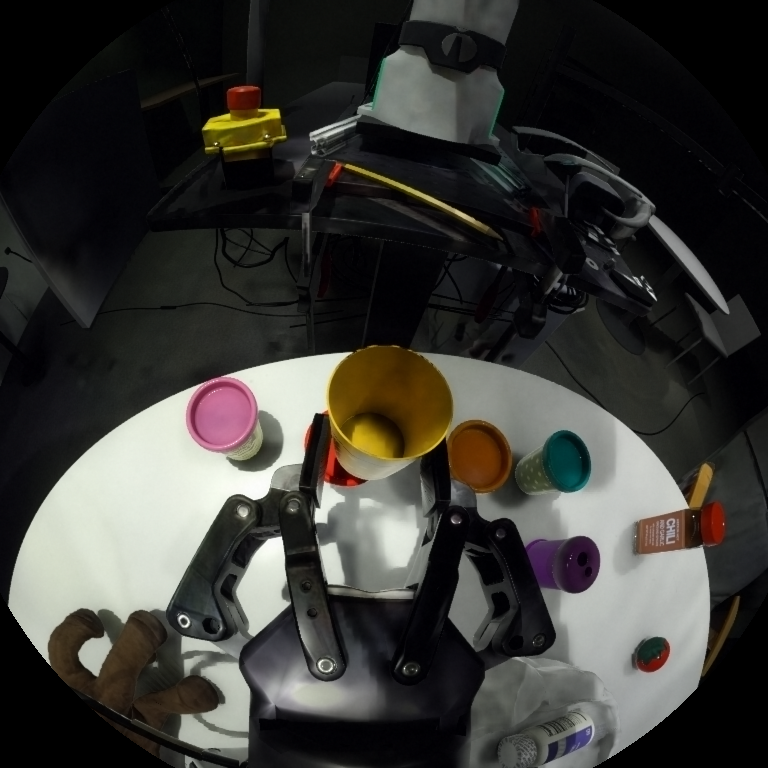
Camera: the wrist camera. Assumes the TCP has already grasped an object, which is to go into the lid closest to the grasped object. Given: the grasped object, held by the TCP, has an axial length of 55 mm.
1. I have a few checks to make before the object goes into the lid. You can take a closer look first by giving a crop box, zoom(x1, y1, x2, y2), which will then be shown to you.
zoom(290, 360, 480, 550)
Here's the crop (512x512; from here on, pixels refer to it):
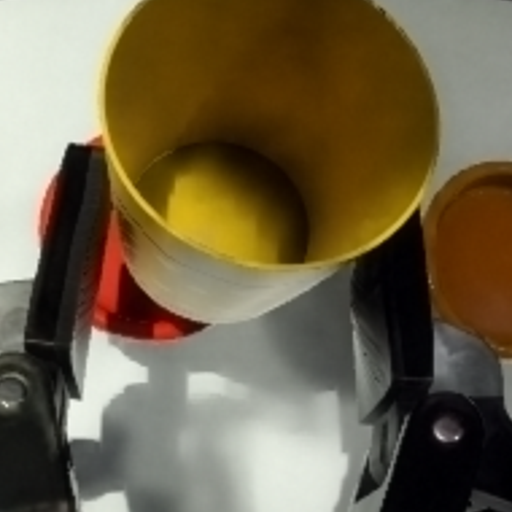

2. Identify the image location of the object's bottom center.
(215, 230)

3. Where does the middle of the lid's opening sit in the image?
(152, 227)

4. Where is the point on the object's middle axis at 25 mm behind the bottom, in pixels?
(238, 183)

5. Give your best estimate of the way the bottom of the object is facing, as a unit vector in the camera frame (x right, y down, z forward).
[-0.19, 0.49, 0.85]

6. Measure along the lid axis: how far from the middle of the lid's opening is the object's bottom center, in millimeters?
26.3 mm

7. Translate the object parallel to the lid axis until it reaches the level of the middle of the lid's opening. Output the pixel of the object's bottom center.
(200, 262)

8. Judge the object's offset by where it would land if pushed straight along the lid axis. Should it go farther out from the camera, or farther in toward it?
Farther out from the camera, 4.3 mm.

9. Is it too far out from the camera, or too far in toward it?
Too far in toward the camera, 4.3 mm.

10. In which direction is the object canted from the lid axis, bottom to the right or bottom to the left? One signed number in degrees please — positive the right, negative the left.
-1

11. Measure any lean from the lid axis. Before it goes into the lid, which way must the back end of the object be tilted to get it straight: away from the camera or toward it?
The back end must be tilted 3° toward the camera.
